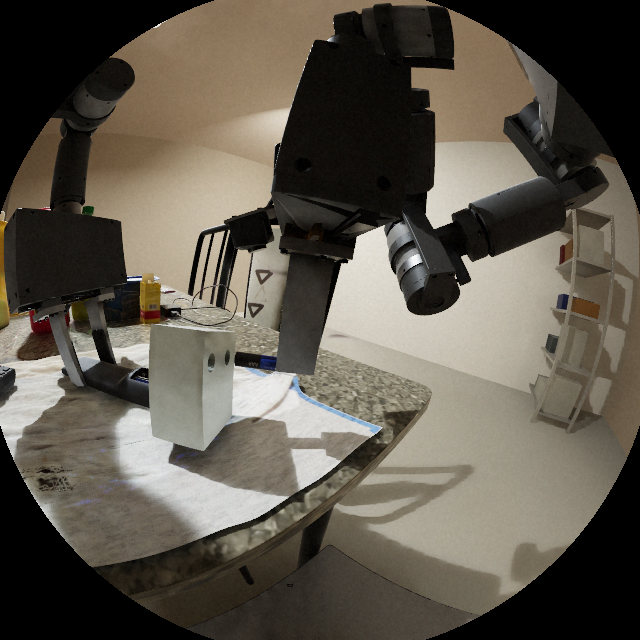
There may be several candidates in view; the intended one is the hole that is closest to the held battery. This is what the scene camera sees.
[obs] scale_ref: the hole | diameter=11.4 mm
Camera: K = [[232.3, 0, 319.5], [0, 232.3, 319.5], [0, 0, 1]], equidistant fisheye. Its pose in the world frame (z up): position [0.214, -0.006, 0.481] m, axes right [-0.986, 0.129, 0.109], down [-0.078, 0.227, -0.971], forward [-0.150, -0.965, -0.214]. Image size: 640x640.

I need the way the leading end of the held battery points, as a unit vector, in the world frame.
[1.00, 0.02, 0.07]

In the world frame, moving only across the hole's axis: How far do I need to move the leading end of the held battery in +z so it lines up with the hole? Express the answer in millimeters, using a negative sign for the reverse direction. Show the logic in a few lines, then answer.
Move down in the image ≈ 0.1 mm, along [0.03, 0.41, -0.91]
Move away from the camera ≈ 3.6 mm, along [-0.07, -0.91, -0.41]
z: 0.1 × -0.91 + 3.6 × -0.41 = -1.6 mm
Answer: -1.6

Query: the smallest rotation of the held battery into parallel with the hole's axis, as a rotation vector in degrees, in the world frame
[0, 4, -6]

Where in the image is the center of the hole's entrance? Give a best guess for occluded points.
(227, 357)

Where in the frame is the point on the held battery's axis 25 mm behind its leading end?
(270, 363)

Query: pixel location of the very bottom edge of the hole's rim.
(226, 365)

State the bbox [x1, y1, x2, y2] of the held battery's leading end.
[233, 351, 236, 365]

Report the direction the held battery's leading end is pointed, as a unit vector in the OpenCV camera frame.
[-0.97, -0.14, -0.18]

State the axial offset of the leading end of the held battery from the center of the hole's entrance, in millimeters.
6.9 mm

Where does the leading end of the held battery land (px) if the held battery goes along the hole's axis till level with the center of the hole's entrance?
(225, 357)

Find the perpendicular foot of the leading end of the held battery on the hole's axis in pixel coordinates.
(236, 358)

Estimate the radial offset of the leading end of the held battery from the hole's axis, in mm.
3.6 mm

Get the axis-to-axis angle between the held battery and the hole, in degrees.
7°
